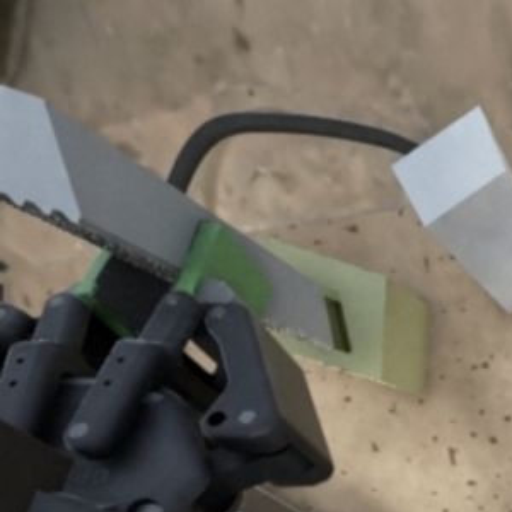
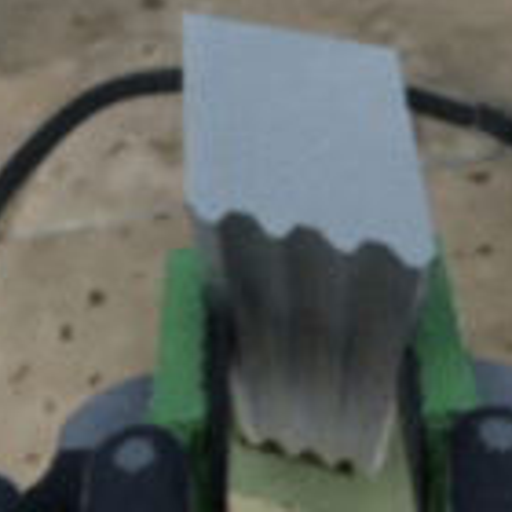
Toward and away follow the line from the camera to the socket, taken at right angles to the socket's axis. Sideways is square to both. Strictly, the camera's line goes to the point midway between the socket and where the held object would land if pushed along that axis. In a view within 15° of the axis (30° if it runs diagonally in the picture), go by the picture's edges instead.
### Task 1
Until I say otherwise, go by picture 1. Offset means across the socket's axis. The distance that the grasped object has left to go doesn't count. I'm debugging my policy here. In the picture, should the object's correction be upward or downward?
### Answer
Upward
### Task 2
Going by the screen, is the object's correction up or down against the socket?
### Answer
The correction is up on the screen.
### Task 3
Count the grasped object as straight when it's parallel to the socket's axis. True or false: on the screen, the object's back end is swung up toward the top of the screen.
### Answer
True
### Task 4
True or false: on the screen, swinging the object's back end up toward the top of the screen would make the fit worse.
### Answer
True
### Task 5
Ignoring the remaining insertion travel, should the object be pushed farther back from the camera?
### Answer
Yes.
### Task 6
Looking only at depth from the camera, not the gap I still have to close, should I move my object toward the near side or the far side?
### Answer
Toward the far side.
